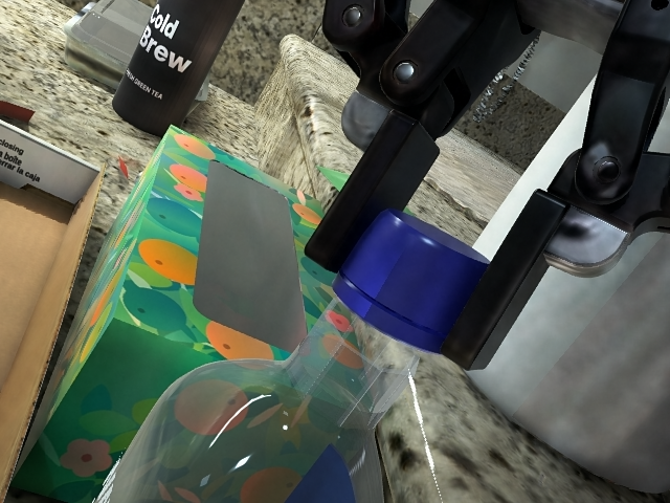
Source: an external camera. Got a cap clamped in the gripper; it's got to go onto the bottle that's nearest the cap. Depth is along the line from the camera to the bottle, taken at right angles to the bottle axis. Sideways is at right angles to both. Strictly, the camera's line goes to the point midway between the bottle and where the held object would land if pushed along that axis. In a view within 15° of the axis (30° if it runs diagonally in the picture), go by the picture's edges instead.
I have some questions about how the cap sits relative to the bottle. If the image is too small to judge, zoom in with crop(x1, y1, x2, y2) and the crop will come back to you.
crop(290, 190, 510, 410)
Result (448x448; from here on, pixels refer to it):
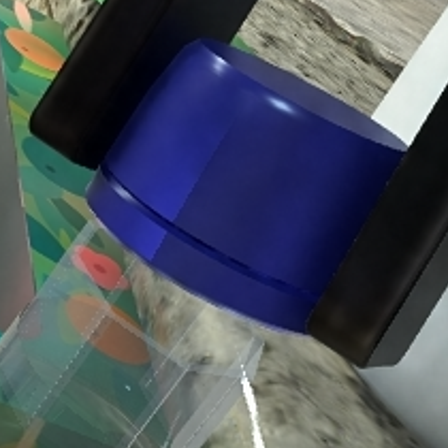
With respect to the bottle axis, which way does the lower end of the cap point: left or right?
right
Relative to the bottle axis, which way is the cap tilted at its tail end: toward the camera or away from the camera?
away
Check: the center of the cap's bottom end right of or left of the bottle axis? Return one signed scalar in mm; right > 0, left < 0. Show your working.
Lower end at (209, 263), bottle at (169, 297)
Gap along the axis ≈ 5.3 mm
Pushed straight on, it lands at (183, 299)
Its miss has a component of 12.8 px right
Scale that way ≈ 9.09 px/mm
Offset = 12.8 / 9.09 = 1.4 mm
Final answer: 1.4
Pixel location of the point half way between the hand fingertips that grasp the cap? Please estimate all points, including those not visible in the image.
(210, 248)
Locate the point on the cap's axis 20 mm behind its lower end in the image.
(296, 104)
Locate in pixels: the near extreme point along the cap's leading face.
(184, 294)
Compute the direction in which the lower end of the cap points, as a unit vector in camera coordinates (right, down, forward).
[-0.45, 0.87, 0.20]
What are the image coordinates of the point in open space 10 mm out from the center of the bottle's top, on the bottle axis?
(218, 229)
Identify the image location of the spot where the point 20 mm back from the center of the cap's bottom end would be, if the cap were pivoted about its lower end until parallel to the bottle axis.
(313, 122)
